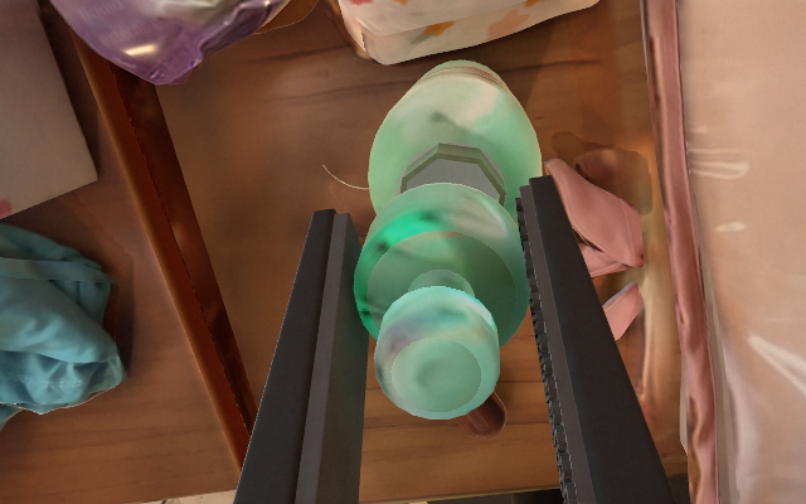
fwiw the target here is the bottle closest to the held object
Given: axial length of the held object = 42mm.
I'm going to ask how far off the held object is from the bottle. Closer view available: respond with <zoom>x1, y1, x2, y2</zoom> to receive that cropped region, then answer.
<zoom>240, 60, 610, 430</zoom>
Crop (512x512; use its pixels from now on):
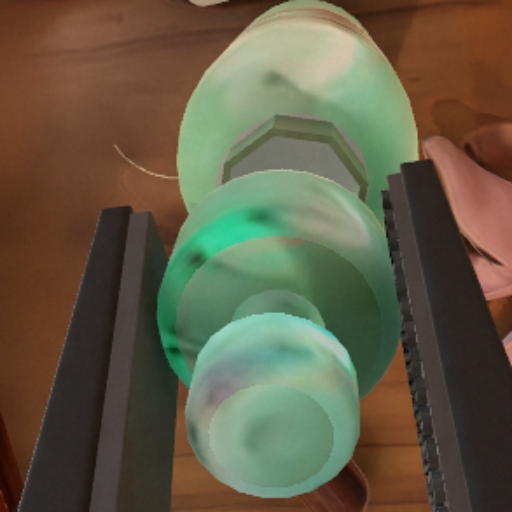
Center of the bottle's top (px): (291, 202)
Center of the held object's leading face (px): (281, 273)
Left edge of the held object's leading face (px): (171, 260)
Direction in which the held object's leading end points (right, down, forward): [0.08, -0.42, 0.91]
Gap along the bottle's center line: 29.1 mm
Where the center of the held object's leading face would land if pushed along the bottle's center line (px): (288, 219)
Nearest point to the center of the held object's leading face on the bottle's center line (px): (284, 253)

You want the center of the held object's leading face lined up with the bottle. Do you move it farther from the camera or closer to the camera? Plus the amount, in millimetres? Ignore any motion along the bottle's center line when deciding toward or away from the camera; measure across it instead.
Closer, 3.3 mm

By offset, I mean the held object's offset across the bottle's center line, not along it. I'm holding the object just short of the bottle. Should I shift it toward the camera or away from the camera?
I should shift it toward the camera.

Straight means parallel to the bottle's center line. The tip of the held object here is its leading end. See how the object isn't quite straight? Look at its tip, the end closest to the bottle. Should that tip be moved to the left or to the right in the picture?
Right

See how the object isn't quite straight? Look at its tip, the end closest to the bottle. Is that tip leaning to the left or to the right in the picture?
Left

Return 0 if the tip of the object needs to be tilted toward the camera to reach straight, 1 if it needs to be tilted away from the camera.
1
